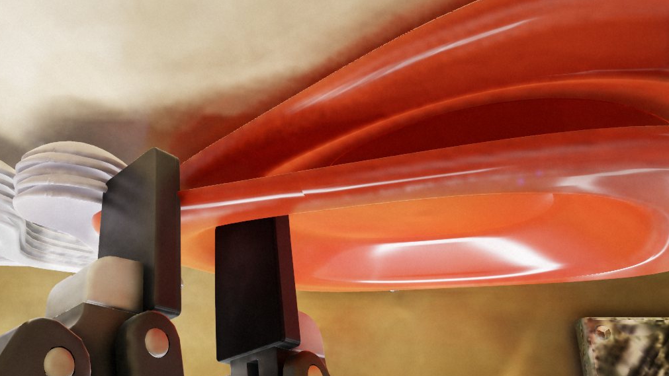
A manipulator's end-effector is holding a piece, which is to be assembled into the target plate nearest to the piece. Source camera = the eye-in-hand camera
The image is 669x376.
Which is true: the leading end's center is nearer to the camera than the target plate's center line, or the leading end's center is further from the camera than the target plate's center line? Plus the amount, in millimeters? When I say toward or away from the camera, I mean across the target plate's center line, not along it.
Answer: Further, 4.9 mm
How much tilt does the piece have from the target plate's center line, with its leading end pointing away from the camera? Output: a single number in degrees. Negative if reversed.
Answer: 0
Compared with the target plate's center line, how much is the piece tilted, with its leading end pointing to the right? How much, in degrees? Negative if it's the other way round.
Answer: 0
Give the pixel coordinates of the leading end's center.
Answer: (407, 206)
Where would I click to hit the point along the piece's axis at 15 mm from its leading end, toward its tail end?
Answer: (411, 256)
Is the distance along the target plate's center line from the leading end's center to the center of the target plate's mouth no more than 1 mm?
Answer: Yes
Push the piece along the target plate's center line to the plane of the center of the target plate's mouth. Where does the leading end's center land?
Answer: (407, 205)
